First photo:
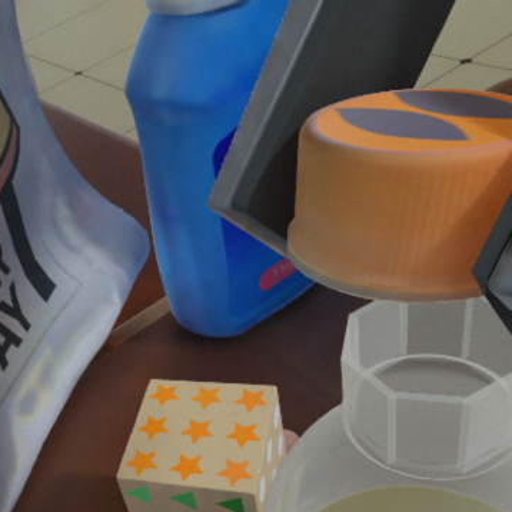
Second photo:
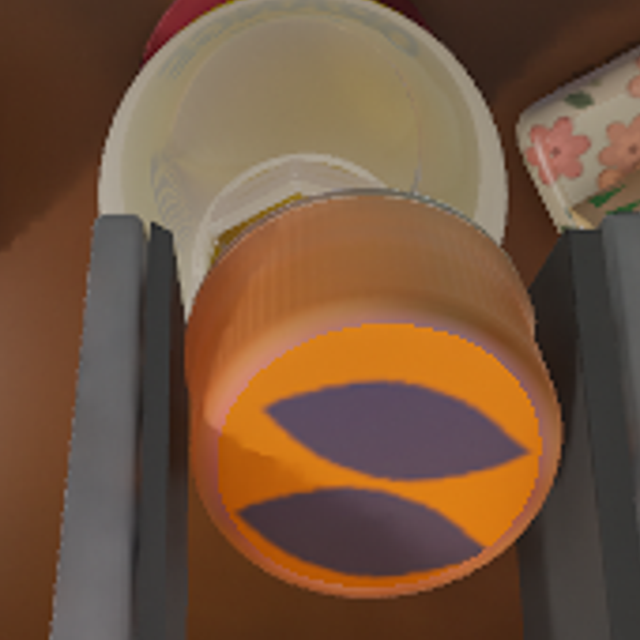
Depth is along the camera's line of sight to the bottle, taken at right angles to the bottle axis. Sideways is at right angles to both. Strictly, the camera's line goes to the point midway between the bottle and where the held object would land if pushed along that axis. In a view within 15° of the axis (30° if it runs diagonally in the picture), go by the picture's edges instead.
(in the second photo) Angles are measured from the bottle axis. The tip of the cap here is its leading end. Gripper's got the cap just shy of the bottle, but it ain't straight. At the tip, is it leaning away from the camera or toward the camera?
Toward

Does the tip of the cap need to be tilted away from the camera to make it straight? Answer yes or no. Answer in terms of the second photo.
yes

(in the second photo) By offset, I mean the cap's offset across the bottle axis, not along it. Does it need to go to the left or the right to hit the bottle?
left

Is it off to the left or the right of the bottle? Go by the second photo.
right

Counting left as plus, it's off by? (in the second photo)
-4.6 mm
